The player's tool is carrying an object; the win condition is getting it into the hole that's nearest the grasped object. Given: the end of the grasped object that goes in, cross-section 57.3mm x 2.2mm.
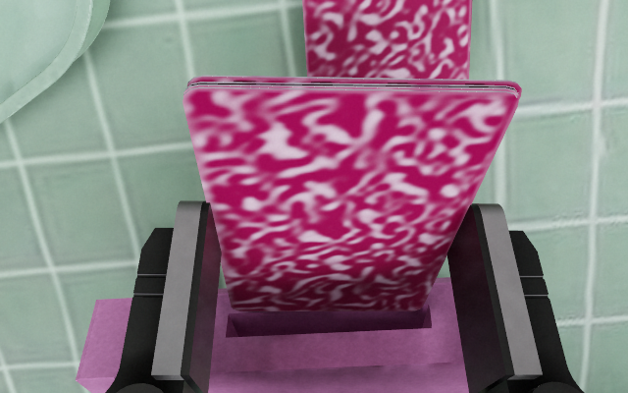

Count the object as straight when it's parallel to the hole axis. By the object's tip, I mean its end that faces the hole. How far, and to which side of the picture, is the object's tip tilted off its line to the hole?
5° to the left
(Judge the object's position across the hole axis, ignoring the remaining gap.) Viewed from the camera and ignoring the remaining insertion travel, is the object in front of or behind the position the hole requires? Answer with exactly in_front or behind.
behind
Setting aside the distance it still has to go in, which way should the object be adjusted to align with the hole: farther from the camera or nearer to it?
Nearer
